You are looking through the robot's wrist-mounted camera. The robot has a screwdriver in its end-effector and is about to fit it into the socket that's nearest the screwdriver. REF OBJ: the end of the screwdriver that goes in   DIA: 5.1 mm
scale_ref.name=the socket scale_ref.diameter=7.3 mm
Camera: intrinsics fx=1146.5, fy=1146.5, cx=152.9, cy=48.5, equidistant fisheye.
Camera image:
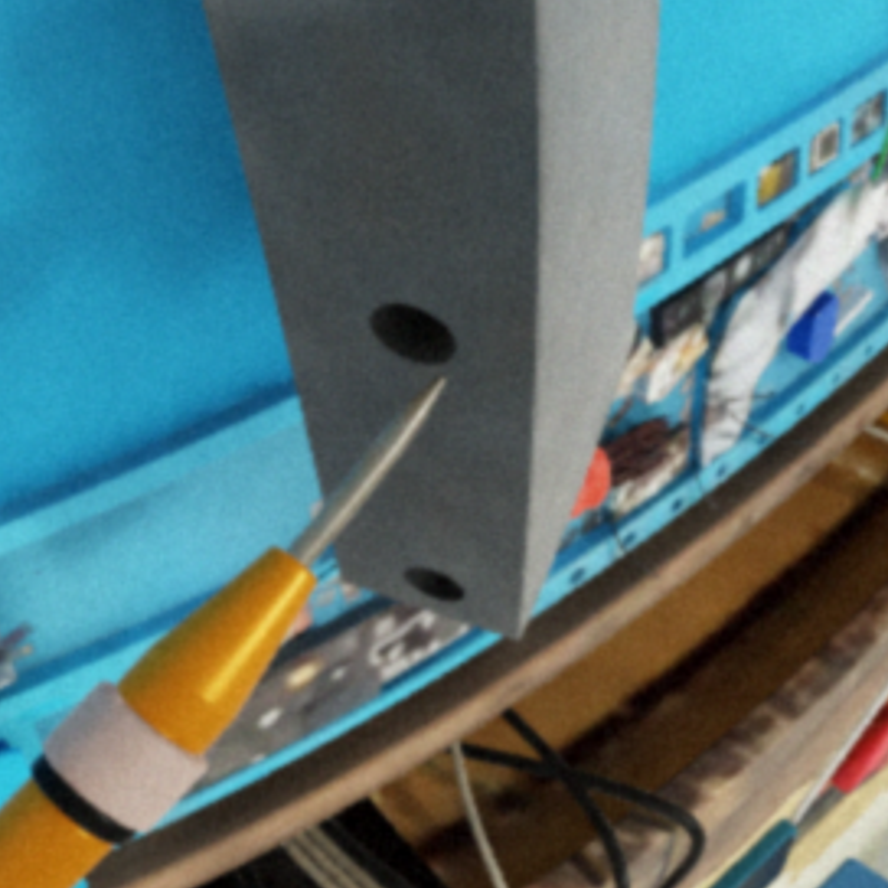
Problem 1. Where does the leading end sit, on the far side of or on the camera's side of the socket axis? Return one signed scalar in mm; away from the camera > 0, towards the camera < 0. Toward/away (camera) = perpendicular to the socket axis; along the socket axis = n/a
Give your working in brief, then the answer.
Leading end at (441,377), socket at (412,334)
Gap along the axis ≈ 1.8 mm
Pushed straight in, it lands at (450,360)
Its miss has a component of 6.9 px away from the camera
Scale that way ≈ 6.92 px/mm
Offset = 6.9 / 6.92 = 1.0 mm
Answer: +1.0

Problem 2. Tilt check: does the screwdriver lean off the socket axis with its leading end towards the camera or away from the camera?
towards

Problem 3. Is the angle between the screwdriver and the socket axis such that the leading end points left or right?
right
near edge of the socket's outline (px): (423,310)
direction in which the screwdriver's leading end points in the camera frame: [0.65, -0.70, 0.31]
